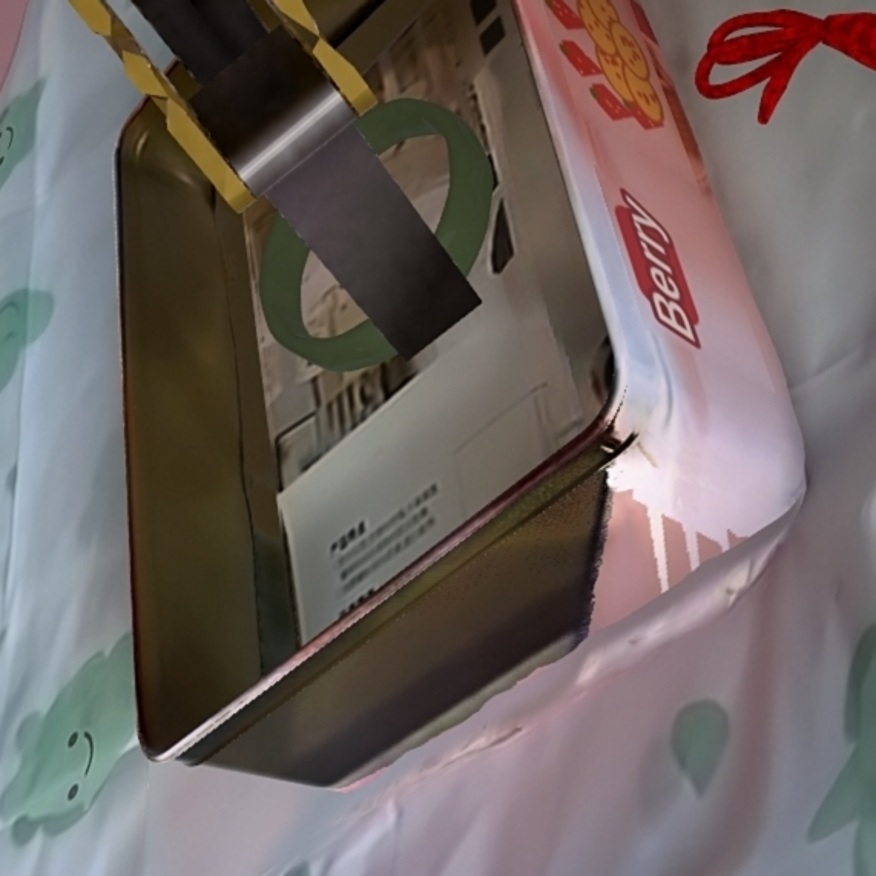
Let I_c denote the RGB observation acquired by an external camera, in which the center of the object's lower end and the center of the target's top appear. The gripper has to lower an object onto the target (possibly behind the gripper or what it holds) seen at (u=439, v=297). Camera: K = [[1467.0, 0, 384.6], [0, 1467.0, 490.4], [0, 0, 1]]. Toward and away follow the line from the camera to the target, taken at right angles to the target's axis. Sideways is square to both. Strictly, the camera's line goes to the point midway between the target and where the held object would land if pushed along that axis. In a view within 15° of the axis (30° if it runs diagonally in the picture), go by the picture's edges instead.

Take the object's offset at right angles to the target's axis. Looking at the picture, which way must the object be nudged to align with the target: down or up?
Down

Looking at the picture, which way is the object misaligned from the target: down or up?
Up

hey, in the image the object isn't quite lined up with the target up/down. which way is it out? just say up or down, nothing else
up

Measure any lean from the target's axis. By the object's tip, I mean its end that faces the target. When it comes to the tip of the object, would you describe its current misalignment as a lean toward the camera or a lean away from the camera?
Away

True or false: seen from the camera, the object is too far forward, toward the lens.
False

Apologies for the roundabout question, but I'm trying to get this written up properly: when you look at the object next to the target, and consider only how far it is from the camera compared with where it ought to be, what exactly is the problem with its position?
It's too far from the camera

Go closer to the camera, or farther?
Closer.

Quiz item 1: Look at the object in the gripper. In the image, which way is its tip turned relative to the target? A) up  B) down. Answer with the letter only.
B
